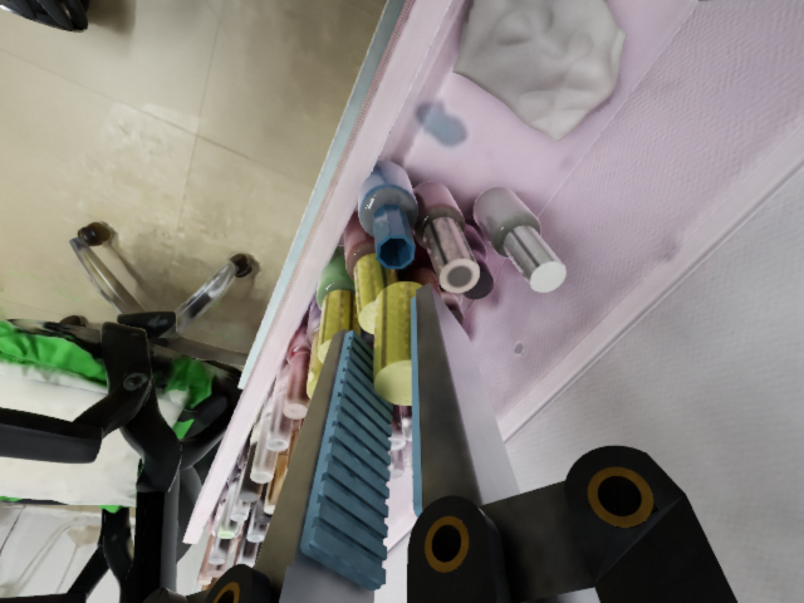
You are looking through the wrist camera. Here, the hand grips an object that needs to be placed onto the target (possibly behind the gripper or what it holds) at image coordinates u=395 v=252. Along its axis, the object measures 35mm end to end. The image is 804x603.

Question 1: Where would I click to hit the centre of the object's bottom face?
(405, 304)
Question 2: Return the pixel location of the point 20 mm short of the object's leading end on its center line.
(407, 345)
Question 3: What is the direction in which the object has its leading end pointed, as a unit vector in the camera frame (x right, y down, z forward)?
[-0.03, -0.63, 0.77]
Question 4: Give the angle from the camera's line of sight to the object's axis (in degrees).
40
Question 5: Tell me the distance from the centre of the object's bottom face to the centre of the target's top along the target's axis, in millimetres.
25.9
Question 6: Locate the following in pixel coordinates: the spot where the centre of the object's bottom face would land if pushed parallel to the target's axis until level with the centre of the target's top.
(398, 266)
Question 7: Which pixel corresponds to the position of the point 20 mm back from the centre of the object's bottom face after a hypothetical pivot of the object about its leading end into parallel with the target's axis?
(412, 342)
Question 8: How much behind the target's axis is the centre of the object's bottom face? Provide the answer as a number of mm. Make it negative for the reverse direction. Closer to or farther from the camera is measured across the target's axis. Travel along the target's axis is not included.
6.8
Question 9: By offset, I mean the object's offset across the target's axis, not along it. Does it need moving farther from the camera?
No.
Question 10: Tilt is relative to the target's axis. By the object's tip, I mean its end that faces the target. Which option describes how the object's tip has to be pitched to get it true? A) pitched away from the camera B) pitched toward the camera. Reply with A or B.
A
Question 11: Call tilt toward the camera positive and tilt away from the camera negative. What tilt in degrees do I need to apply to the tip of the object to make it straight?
-3°
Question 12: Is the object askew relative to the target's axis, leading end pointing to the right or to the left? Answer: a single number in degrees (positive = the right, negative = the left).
4
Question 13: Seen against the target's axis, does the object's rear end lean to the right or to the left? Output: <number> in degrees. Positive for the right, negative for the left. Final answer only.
-4
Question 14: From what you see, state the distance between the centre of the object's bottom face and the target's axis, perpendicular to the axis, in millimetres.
6.8
